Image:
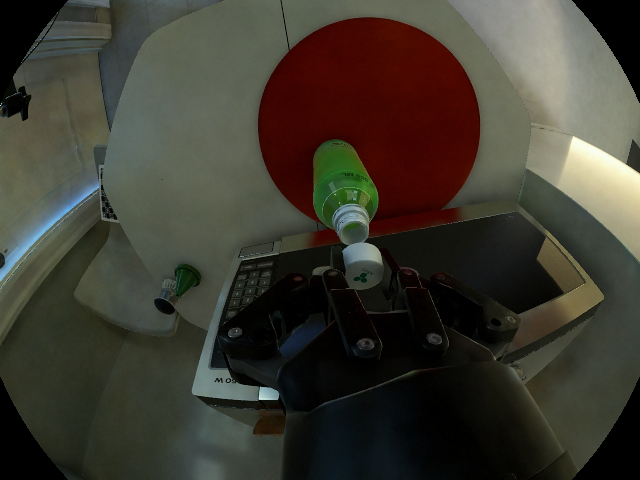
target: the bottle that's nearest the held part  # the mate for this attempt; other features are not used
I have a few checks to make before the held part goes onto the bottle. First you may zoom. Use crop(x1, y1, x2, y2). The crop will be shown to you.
crop(310, 190, 410, 290)
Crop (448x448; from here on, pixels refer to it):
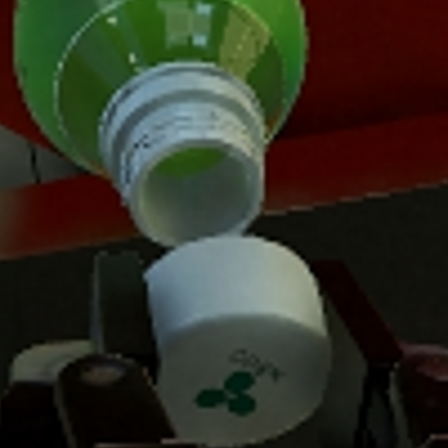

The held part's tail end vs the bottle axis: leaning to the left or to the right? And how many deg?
2° left

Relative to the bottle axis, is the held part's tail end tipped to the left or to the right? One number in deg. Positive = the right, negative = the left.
-2

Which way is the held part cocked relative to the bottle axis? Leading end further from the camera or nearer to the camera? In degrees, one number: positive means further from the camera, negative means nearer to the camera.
-2
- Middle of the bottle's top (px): (196, 196)
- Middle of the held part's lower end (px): (223, 305)
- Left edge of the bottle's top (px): (129, 212)
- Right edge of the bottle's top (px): (264, 180)
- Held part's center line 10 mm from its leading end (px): (230, 350)
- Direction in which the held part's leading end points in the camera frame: [0.01, -0.62, 0.78]
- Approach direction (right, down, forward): [-0.02, -0.59, 0.81]
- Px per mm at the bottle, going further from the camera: 4.5
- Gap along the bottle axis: 30.0 mm
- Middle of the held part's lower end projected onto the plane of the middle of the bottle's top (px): (198, 196)
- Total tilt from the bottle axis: 3°
